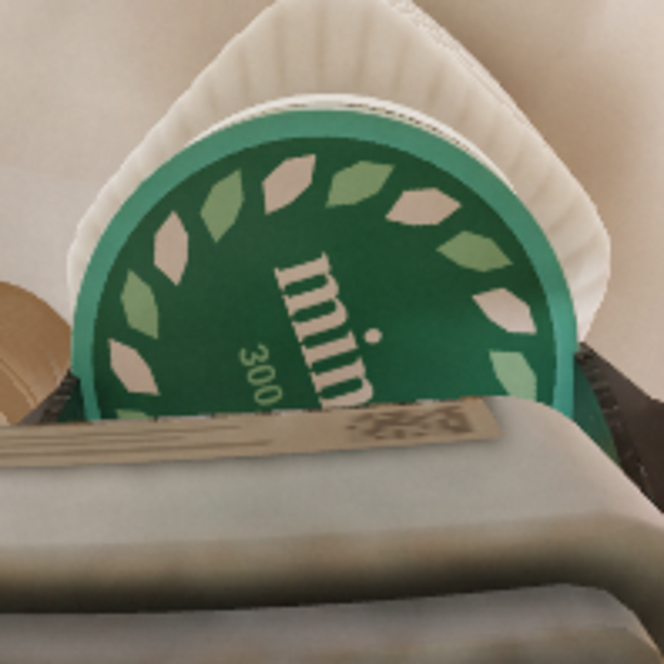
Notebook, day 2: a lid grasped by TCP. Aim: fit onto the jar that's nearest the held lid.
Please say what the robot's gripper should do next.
Tilt the lid's tail end 5° to the far side, pivoting on its leading end. Shift the lid 0.0012 m to the near side. Then slide it straight on.

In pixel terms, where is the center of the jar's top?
(328, 336)

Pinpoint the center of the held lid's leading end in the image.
(325, 353)

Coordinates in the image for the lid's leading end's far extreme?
(299, 571)

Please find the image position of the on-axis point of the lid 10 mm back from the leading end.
(322, 369)

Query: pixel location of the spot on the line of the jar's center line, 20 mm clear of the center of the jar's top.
(323, 377)

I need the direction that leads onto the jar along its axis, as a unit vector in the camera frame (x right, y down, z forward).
[0.00, -0.28, 0.96]

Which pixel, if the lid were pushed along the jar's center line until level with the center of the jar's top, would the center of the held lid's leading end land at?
(326, 342)

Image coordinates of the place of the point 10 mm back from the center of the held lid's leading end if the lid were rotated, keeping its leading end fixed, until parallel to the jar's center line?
(322, 374)

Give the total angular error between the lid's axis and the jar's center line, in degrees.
5
